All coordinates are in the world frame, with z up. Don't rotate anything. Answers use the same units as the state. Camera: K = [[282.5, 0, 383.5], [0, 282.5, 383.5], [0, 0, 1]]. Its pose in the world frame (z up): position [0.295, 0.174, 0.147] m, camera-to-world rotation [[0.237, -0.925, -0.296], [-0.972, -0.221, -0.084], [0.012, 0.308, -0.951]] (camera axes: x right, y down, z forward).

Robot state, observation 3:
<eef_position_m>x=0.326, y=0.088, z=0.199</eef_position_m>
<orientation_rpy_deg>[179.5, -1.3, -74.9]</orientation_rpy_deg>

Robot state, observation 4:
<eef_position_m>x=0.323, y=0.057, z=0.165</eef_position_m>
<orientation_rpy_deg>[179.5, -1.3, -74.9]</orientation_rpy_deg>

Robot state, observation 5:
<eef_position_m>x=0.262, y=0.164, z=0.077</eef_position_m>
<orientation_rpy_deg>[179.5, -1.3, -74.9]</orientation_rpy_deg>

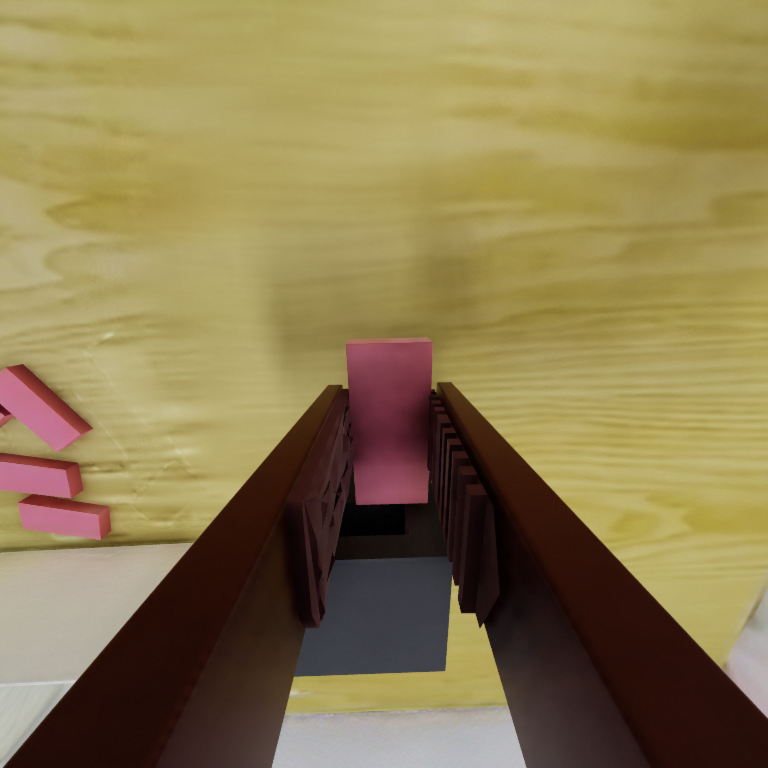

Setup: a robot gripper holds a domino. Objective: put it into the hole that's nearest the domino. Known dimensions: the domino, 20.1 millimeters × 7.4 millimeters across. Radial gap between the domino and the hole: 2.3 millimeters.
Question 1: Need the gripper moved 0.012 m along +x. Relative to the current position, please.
x=0.012, y=0.000, z=0.000
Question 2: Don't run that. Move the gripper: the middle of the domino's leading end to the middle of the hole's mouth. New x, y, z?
x=0.258, y=0.171, z=0.083
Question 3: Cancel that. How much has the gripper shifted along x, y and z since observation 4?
x=-0.061, y=0.107, z=-0.088
